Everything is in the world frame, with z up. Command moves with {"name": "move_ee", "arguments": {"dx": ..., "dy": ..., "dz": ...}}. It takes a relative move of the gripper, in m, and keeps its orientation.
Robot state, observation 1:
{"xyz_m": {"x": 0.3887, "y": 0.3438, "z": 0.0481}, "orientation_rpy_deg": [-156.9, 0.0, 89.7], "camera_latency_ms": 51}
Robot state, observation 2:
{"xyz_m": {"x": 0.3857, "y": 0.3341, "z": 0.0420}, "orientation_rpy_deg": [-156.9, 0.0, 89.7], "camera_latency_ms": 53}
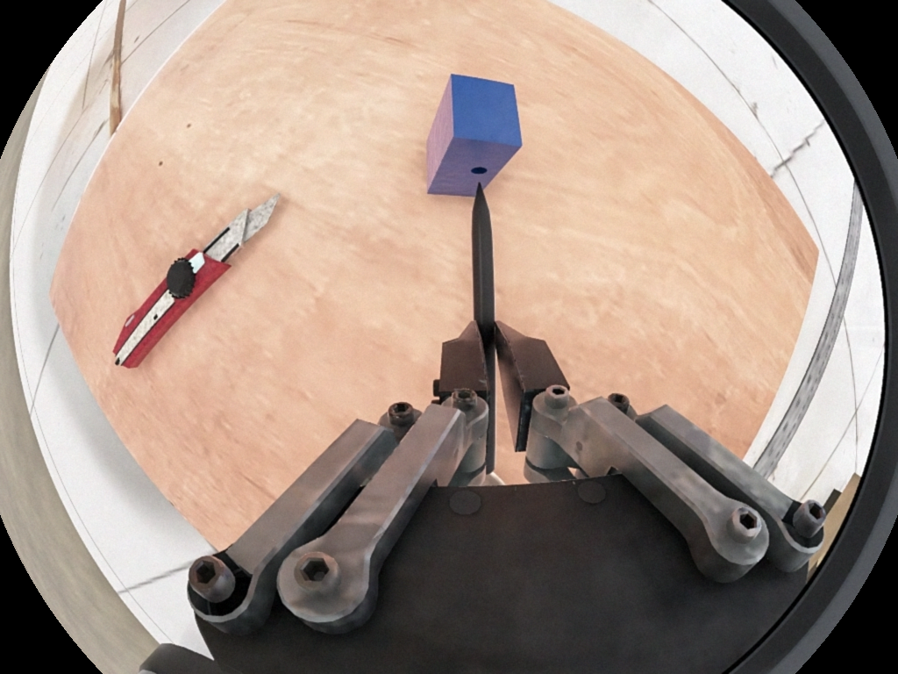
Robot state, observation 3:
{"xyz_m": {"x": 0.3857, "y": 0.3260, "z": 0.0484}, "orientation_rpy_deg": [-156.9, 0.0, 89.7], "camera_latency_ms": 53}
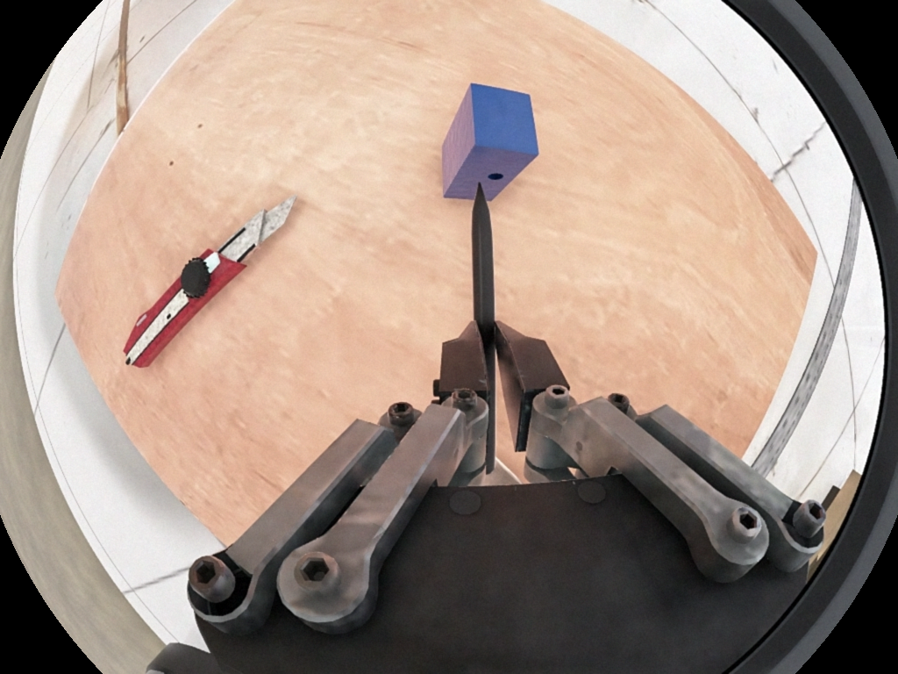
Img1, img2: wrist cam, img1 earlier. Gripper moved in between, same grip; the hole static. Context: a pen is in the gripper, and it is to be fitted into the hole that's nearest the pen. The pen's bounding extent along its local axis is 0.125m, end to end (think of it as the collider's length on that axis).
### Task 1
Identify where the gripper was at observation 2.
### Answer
{"x": 0.3857, "y": 0.3341, "z": 0.0420}
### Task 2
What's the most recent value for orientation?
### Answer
[-156.9, 0.0, 89.7]
